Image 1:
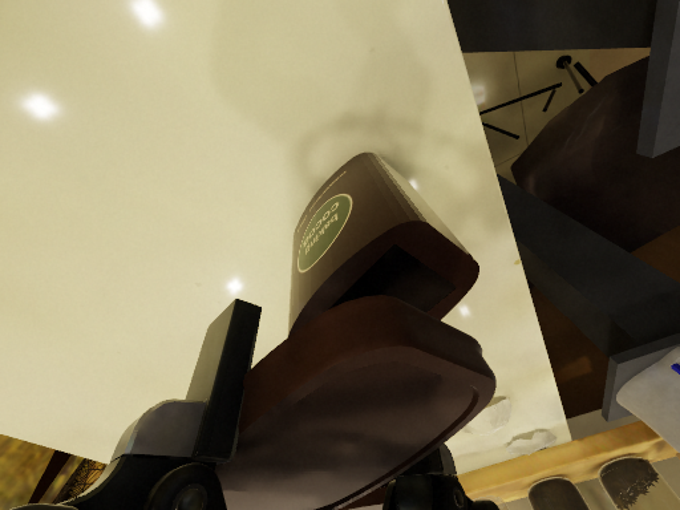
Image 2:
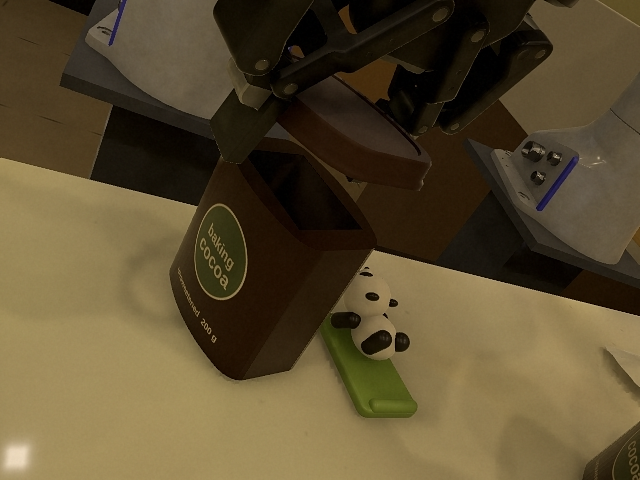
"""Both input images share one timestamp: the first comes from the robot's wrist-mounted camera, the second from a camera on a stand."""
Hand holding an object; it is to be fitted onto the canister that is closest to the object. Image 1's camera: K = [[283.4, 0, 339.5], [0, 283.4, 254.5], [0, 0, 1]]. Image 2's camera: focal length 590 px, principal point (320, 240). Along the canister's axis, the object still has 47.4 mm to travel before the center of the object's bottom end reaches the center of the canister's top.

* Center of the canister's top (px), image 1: (378, 311)
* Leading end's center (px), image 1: (328, 416)
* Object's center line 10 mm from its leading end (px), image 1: (334, 450)
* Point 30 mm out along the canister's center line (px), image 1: (395, 367)
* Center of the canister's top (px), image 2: (301, 188)
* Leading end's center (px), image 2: (322, 122)
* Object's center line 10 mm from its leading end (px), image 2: (333, 102)
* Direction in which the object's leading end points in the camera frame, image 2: [-0.47, 0.78, 0.42]
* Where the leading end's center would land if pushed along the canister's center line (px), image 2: (277, 205)
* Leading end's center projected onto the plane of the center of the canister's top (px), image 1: (320, 309)
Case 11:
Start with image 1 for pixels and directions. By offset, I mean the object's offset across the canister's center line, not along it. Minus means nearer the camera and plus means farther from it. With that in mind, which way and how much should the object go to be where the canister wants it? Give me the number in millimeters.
+8.0 mm
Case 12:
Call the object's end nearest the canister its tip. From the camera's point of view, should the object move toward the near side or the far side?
Toward the far side.
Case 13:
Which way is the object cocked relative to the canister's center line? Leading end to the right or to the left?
Left
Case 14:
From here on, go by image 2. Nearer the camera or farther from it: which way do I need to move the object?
Farther from it.
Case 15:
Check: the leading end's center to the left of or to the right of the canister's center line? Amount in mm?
6.5 mm left
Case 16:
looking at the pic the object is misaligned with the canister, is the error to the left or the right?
to the left
